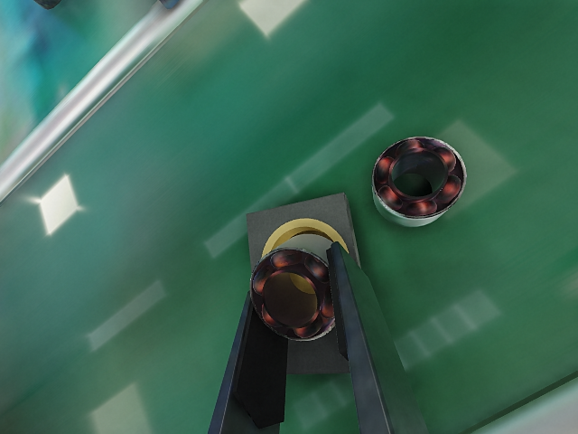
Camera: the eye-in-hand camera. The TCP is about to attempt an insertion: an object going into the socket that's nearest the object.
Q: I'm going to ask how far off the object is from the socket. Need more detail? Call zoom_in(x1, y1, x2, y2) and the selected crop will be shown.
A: zoom_in(240, 210, 390, 360)
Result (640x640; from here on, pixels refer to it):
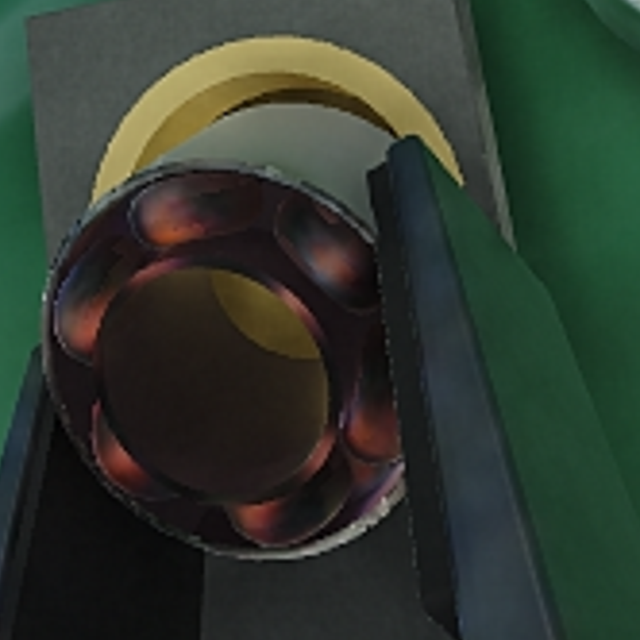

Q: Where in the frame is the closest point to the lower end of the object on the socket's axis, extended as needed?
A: (254, 230)

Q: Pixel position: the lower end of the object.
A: (299, 266)

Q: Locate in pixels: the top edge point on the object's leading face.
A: (283, 101)

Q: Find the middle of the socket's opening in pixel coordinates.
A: (268, 231)

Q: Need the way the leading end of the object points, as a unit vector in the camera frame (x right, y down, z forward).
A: [0.32, -0.13, 0.94]

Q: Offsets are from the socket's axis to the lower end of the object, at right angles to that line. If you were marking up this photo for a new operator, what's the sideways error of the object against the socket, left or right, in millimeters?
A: Right, 6.3 mm

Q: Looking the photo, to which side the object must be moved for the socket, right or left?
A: Left

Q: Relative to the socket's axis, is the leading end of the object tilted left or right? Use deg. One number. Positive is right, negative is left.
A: +1

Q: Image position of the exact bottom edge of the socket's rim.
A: (270, 400)

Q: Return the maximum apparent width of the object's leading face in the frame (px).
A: 341 px

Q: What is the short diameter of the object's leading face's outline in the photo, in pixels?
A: 306 px

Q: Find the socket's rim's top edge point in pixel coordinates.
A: (267, 71)

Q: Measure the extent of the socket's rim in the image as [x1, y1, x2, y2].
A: [120, 71, 431, 399]

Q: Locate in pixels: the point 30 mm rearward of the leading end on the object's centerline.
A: (232, 355)

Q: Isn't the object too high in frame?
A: No

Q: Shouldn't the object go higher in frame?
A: Yes

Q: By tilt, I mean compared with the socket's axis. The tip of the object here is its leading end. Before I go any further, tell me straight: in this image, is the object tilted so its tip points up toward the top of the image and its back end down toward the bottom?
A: Yes

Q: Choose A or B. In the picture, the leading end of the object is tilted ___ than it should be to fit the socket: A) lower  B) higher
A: B

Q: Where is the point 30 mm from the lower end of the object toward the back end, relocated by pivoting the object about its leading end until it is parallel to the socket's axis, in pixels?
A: (231, 270)

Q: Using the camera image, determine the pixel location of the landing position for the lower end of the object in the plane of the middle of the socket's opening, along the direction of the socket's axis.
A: (312, 265)

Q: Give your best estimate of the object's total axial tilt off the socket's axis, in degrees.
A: 18 degrees
